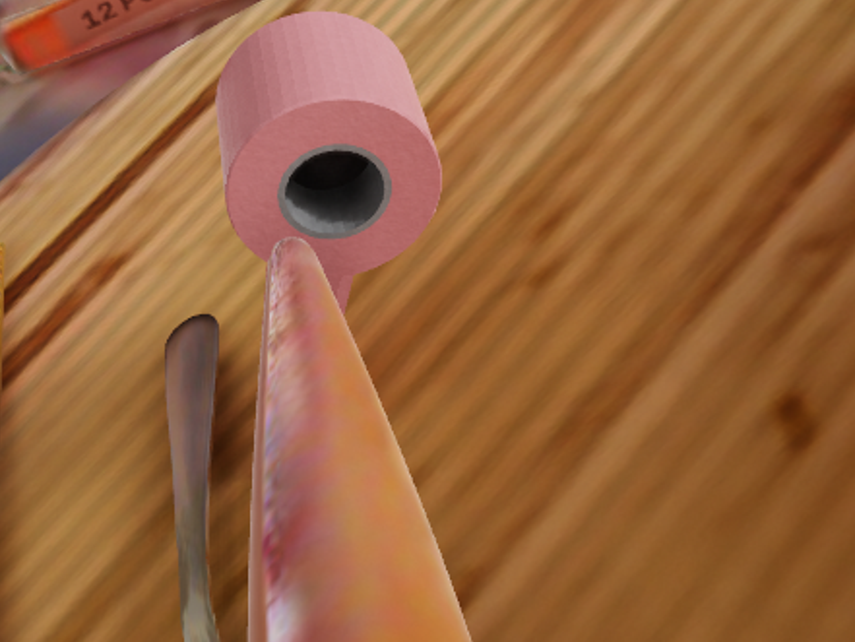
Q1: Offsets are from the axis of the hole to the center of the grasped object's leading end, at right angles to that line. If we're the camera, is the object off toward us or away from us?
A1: away from us
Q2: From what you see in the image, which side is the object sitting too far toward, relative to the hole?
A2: The left
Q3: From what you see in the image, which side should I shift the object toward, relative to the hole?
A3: The right
